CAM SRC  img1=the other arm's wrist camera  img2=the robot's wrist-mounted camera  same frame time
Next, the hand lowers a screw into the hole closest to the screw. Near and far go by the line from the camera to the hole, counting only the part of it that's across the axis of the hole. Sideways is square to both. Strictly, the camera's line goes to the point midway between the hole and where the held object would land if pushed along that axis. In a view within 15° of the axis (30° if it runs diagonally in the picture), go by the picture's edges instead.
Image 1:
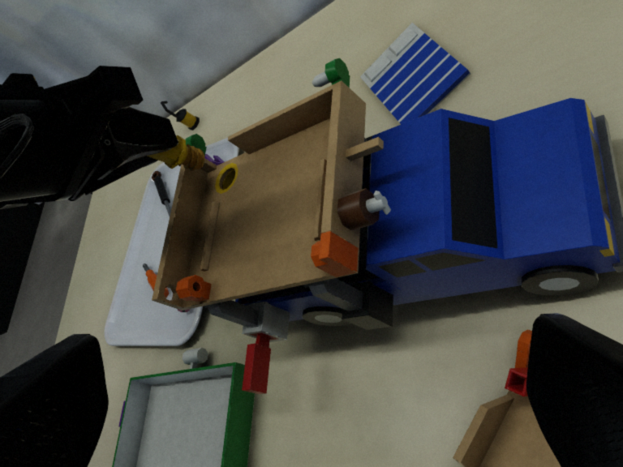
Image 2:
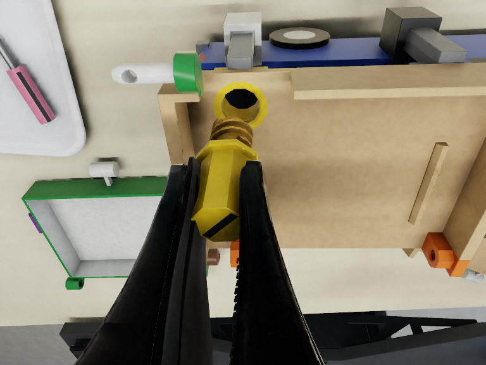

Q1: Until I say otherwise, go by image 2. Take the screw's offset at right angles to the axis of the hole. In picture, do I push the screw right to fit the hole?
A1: Yes

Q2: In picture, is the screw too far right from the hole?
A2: No

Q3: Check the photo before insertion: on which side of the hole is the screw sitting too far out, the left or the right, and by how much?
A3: The left, 2.5 mm

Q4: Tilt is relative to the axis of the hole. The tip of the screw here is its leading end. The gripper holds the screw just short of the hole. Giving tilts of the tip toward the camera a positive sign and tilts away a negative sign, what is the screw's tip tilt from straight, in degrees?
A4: +9°

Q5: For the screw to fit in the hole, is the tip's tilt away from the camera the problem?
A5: No

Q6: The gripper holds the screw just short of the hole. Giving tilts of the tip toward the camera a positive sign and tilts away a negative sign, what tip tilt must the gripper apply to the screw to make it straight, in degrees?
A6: -9°

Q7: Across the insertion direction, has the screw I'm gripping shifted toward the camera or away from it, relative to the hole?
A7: It has shifted toward the camera.
